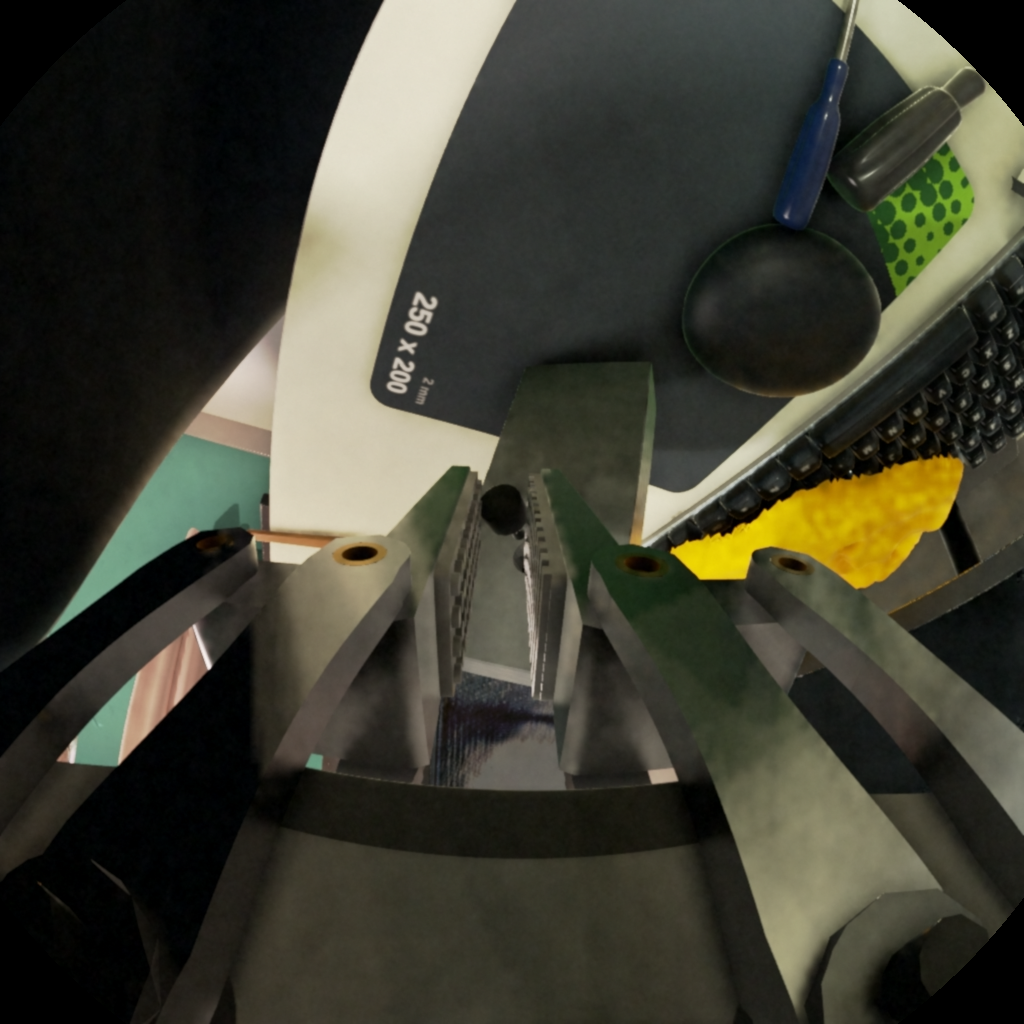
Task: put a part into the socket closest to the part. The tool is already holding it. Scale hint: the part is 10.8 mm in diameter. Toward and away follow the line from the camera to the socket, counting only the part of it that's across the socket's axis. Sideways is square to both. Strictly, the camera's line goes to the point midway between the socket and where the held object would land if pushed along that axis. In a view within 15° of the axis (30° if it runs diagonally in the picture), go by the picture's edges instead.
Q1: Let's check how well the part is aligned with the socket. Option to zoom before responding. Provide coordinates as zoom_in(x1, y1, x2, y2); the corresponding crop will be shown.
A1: zoom_in(470, 480, 610, 620)
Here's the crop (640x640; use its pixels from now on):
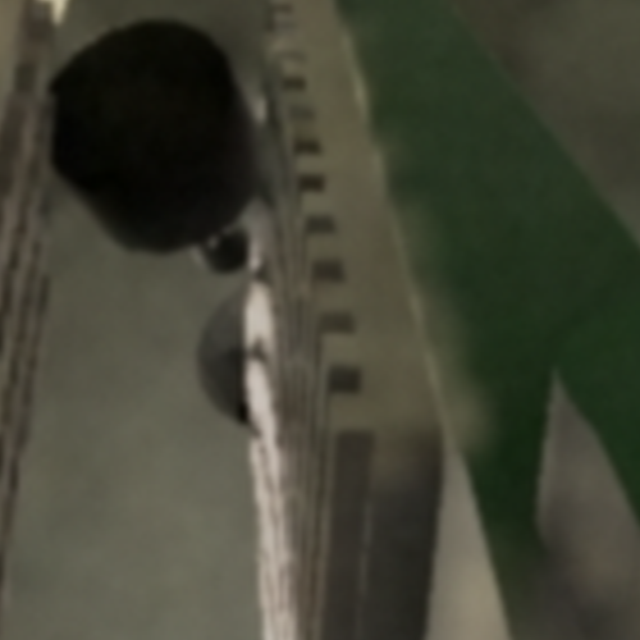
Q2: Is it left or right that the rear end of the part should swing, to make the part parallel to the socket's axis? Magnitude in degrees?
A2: Right, 1°
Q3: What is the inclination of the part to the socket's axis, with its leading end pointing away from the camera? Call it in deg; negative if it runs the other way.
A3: -1
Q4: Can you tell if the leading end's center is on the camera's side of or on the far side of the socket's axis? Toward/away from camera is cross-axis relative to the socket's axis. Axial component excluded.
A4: Camera's side
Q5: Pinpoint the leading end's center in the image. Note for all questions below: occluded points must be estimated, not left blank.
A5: (228, 253)
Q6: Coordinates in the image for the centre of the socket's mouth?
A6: (280, 348)
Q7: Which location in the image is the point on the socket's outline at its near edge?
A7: (320, 415)
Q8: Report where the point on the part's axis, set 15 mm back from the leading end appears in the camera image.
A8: (138, 110)
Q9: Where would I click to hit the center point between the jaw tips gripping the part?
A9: (154, 172)
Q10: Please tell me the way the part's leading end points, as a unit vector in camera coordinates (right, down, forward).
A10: [0.32, 0.54, 0.78]
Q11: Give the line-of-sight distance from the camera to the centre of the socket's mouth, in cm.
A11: 13.6 cm
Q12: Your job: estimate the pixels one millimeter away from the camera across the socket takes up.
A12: 12.7
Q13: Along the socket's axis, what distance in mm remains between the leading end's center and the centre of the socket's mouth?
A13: 19.8 mm
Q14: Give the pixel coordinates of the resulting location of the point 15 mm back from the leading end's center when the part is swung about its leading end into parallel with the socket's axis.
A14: (144, 111)
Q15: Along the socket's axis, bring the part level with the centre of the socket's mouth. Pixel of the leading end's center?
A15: (315, 400)
